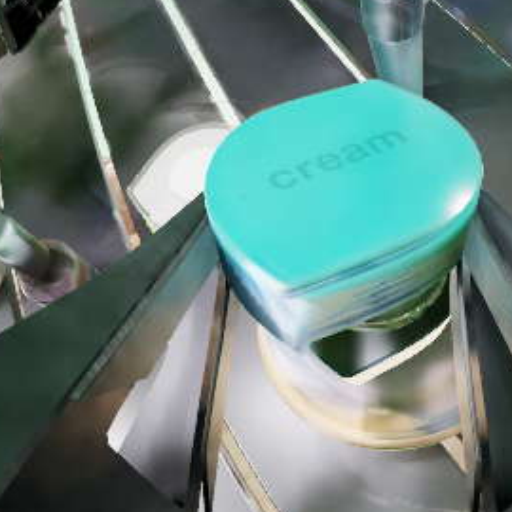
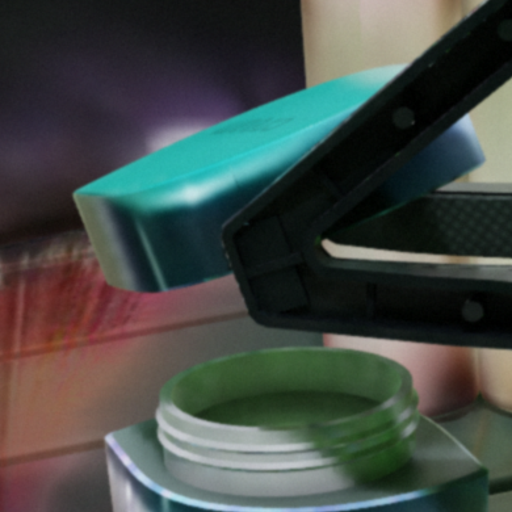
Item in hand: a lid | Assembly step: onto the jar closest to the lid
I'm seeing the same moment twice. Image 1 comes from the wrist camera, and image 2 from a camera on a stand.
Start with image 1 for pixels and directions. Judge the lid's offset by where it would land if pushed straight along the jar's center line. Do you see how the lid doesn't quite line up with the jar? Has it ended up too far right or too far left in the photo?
It's ended up too far left.
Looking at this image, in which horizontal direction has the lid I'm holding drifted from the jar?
To the left.
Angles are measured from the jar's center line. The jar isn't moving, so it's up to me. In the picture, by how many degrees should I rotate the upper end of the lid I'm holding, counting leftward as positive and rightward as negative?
7°
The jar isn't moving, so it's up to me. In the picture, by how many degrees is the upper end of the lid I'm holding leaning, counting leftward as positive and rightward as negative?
-7°
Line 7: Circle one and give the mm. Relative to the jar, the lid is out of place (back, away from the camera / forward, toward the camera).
Forward, toward the camera, 2.5 mm
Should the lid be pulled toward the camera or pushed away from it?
pushed
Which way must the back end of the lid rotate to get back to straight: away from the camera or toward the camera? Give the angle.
Toward the camera, 18°
